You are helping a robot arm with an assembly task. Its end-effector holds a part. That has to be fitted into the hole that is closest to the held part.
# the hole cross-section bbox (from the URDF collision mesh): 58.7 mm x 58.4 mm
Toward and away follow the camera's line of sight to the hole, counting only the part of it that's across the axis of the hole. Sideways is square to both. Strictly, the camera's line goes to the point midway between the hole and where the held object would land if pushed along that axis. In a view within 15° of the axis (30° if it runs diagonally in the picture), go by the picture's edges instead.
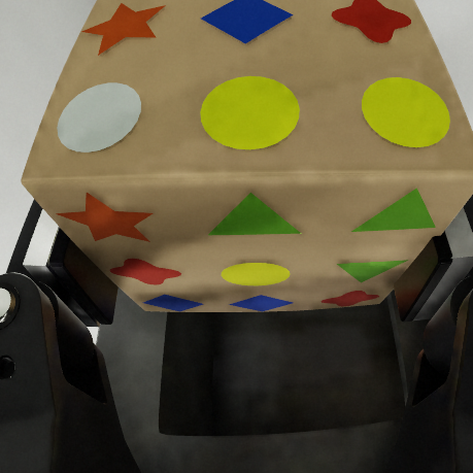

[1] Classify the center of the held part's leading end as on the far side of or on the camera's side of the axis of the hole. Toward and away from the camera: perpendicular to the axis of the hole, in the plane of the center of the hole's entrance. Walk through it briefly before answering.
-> Leading end at [262, 206], hole at [271, 314]
Gap along the axis ≈ 13.8 mm
Pushed straight in, it lands at [277, 236]
Its miss has a component of 64.5 px away from the camera
Scale that way ≈ 3.24 px/mm
Offset = 64.5 / 3.24 = 19.9 mm
Final answer: far side

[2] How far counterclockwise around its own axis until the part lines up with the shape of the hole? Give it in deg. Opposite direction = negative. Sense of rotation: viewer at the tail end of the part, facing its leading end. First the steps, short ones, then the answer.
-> Across its leading end, its midline runs from [157, 209] to [369, 201]
Matched to the hole, that would run from [156, 211] to [369, 199]
So it's rolled about 1° clockwise
Final answer: 1

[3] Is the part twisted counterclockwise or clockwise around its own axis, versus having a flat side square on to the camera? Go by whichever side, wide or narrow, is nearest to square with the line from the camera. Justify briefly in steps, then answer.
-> Across its leading end, its midline runs from [157, 209] to [369, 201]
Square to the camera, that would run from [156, 216] to [368, 194]
So it's rolled about 4° clockwise
Final answer: clockwise

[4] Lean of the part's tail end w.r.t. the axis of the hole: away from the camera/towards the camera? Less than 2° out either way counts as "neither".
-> towards

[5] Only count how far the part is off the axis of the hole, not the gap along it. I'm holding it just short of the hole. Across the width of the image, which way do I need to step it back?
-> To the left.

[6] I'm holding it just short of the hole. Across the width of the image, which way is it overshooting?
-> To the right.

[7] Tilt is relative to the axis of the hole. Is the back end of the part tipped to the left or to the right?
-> right

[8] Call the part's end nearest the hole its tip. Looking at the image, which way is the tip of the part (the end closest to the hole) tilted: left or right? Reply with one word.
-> left

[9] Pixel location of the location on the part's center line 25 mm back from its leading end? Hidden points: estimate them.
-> [256, 144]

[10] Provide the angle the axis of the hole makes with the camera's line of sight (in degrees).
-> 28

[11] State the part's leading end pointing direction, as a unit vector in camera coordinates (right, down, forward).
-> [0.00, 0.51, 0.86]
